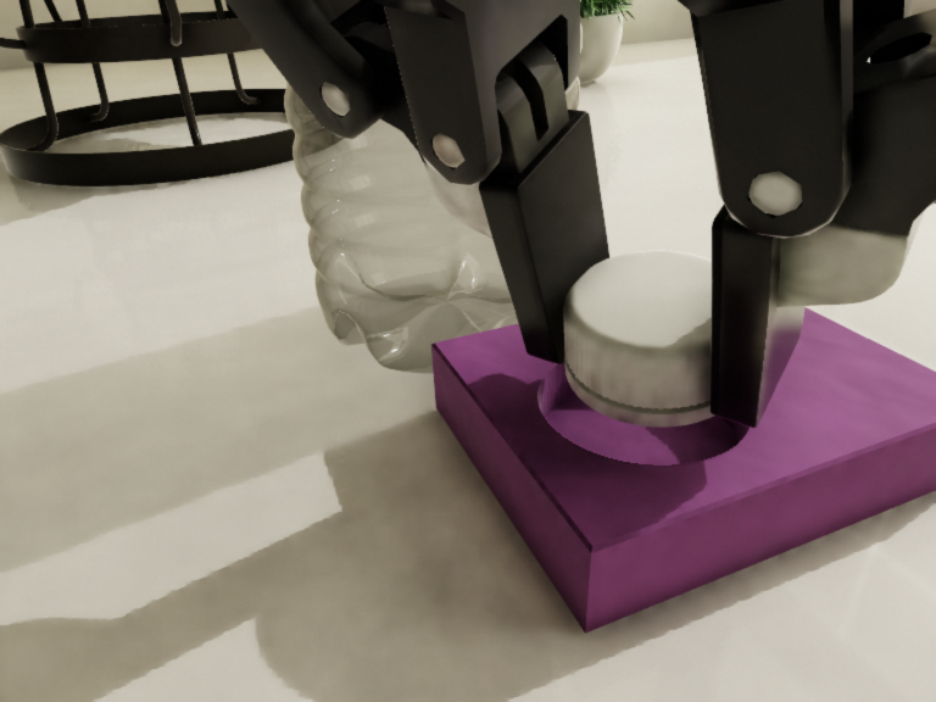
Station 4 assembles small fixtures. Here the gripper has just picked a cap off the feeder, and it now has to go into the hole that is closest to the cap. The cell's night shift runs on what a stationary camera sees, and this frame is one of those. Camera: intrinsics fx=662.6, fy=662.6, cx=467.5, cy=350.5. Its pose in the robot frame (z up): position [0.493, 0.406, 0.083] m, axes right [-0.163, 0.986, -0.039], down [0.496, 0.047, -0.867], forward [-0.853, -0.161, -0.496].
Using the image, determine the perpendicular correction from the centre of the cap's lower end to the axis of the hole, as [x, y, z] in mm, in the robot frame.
[2.2, -1.7, 0.0]

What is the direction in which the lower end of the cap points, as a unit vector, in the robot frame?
[-0.17, 0.07, -0.98]

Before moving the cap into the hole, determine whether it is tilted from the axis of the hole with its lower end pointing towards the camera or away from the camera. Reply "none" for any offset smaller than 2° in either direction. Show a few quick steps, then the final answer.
Lower end at (653, 364)
10 mm back along its center line: (655, 318)
If it were straight, that would be at (659, 313)
The difference has a component of 4.7 px towards the camera
At about 2.69 px/mm, that's 4.7 / 2.69 = 1.7 mm
Its upper end leans asin(1.7 / 10) = 10° that way, so its lower end points away from the camera
Answer: away

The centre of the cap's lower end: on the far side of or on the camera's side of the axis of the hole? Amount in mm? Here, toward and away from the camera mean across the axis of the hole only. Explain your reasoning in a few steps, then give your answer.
Lower end at (653, 364), hole at (641, 398)
Gap along the axis ≈ 5.7 mm
Pushed straight in, it lands at (650, 392)
Its miss has a component of 7.4 px away from the camera
Scale that way ≈ 3.07 px/mm
Offset = 7.4 / 3.07 = 2.4 mm
Answer: far side, 2.4 mm

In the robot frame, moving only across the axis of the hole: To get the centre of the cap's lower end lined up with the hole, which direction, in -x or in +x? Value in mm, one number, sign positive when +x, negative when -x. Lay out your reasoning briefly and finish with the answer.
Move right ≈ -1.4 mm, along [0.12, 0.99, 0.00]
Move away from the camera ≈ -2.4 mm, along [-0.99, 0.12, 0.00]
x: -1.4 × 0.12 + -2.4 × -0.99 = 2.2 mm
Answer: 2.2

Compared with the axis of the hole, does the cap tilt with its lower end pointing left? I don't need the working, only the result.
no

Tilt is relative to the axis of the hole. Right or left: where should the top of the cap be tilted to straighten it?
right

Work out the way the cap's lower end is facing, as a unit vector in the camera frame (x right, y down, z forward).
[0.13, 0.77, 0.62]

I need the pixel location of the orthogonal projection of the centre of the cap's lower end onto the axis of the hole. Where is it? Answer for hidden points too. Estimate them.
(644, 371)
